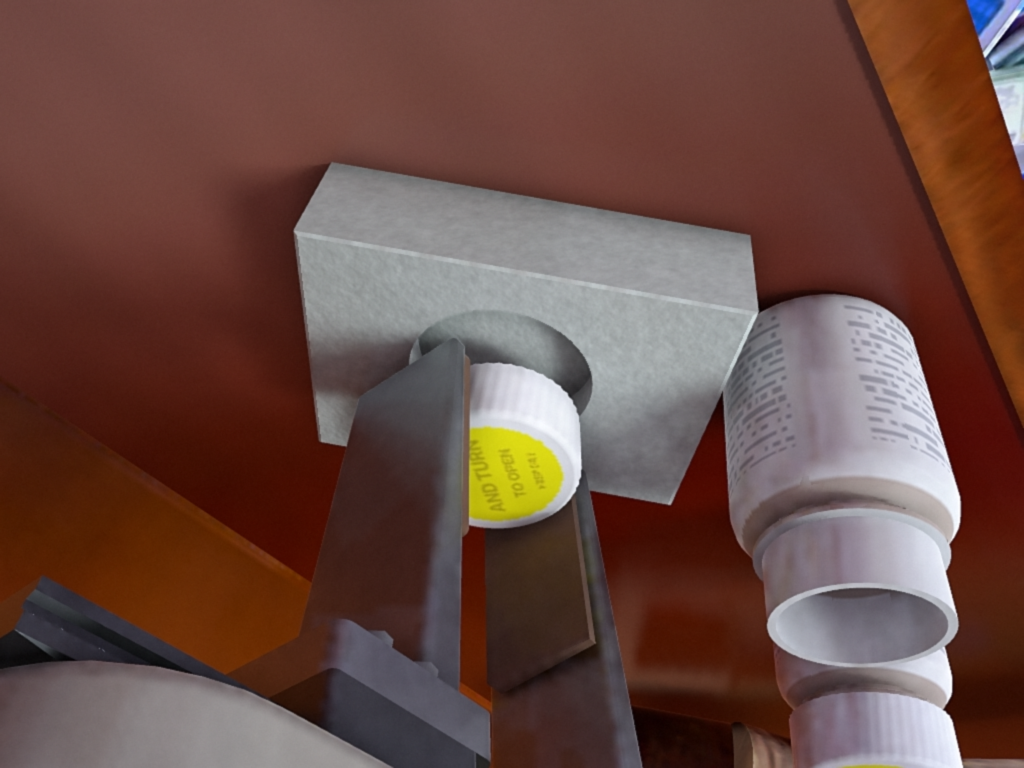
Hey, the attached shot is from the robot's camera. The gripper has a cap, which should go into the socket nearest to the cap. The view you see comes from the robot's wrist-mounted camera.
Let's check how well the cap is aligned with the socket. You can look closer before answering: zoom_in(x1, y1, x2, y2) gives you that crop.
zoom_in(340, 210, 730, 600)
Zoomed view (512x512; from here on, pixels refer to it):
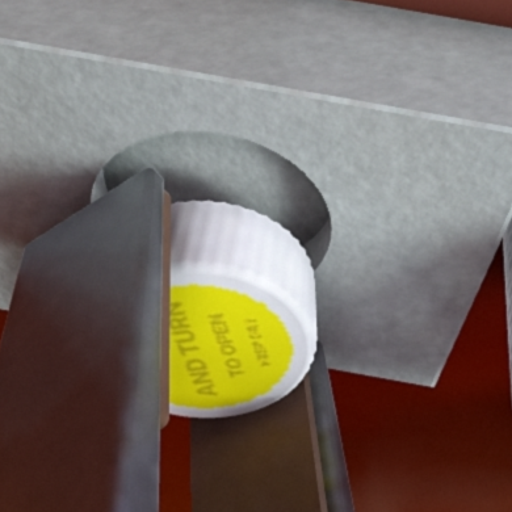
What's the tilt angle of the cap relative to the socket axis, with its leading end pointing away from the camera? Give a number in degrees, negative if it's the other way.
5
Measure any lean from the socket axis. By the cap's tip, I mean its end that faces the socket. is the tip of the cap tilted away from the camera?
yes
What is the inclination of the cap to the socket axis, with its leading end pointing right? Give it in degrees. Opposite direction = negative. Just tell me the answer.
-5
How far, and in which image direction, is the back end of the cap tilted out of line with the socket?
5° to the right
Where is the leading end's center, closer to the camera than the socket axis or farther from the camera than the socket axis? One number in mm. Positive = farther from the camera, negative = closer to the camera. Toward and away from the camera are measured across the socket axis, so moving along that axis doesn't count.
11.7
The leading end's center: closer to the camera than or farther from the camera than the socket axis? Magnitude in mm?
11.7 mm farther
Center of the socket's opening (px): (209, 223)
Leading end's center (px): (204, 283)
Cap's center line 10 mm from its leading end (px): (201, 327)
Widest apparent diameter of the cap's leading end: 220 px
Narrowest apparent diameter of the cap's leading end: 155 px
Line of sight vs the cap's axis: 45 degrees
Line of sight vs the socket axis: 47 degrees
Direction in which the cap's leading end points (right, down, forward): [0.04, -0.67, 0.74]
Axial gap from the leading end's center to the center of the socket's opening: 3.2 mm
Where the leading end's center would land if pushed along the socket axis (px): (207, 269)
